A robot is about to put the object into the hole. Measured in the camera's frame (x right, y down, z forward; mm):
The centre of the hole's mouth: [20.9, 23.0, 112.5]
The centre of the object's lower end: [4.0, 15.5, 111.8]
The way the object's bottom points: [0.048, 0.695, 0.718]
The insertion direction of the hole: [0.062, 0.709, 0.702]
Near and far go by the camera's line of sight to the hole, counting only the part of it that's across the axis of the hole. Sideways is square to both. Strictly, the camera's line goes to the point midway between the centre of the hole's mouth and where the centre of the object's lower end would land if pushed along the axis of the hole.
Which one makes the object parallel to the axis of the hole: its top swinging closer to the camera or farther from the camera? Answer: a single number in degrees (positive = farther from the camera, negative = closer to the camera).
1

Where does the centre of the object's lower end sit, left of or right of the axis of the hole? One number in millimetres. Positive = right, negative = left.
-17.0

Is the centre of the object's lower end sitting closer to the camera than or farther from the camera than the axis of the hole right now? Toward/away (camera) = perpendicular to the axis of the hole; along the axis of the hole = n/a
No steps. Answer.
farther

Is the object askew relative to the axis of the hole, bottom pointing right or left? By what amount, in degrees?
left, 1°
